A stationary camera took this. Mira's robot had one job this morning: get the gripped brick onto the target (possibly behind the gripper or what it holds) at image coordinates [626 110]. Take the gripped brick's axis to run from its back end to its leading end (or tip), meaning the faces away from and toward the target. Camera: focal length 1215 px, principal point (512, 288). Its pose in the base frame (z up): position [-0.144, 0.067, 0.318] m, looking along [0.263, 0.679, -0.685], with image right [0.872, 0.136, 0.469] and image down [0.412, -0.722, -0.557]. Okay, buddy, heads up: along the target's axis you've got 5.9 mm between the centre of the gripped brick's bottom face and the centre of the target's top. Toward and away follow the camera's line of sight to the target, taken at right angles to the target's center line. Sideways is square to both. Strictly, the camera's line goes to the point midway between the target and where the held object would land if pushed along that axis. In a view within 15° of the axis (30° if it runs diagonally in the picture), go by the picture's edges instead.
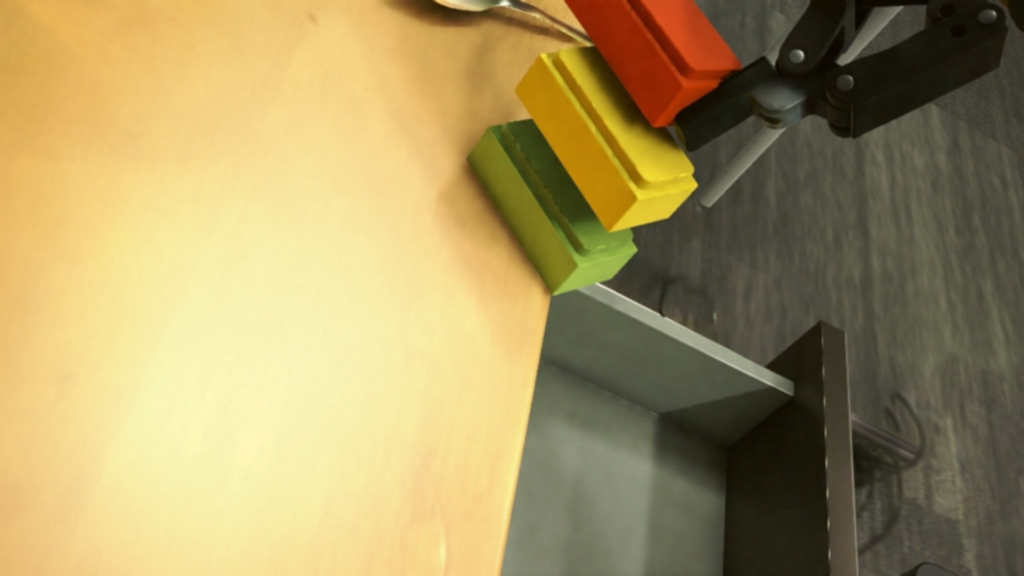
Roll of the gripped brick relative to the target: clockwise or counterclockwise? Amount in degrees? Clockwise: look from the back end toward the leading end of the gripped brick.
clockwise, 5°
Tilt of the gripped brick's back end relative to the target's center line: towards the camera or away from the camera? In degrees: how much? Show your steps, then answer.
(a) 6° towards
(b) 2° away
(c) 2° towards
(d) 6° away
If it were straight, the gripped brick would be seen about 59° from end-on
It's seen about 61° from end-on
Its back end leans 61 - 59 = 2° away from the camera, so its leading end points towards the camera
So: b
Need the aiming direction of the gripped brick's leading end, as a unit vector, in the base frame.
[0.03, -0.05, -1.00]
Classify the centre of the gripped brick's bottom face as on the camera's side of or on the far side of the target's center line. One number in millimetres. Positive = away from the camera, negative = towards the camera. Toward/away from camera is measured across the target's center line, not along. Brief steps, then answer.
Leading end at (636, 59), target at (626, 110)
Gap along the axis ≈ 5.9 mm
Pushed straight on, it lands at (627, 70)
Its miss has a component of 31.5 px away from the camera
Scale that way ≈ 1.59 px/mm
Offset = 31.5 / 1.59 = 19.8 mm
So: 19.8
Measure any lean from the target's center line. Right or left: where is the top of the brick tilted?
left
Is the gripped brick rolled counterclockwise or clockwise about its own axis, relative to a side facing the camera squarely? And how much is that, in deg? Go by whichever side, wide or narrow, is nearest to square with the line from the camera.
clockwise, 35°
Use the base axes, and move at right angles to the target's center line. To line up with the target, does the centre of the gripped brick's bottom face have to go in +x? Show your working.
Move right ≈ 8.2 mm, along [0.95, -0.33, 0.00]
Move away from the camera ≈ -19.8 mm, along [0.33, 0.95, 0.00]
x: 8.2 × 0.95 + -19.8 × 0.33 = 1.3 mm
So: yes
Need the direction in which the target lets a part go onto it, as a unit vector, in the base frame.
[0.00, 0.00, -1.00]
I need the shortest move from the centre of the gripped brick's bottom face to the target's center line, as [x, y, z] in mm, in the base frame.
[1.3, -21.4, 0.0]
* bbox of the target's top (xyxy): [554, 43, 698, 183]
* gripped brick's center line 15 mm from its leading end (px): (659, 27)
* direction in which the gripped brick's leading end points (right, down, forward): [-0.45, 0.61, 0.66]
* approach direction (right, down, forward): [-0.47, 0.56, 0.69]
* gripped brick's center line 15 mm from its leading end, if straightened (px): (660, 29)
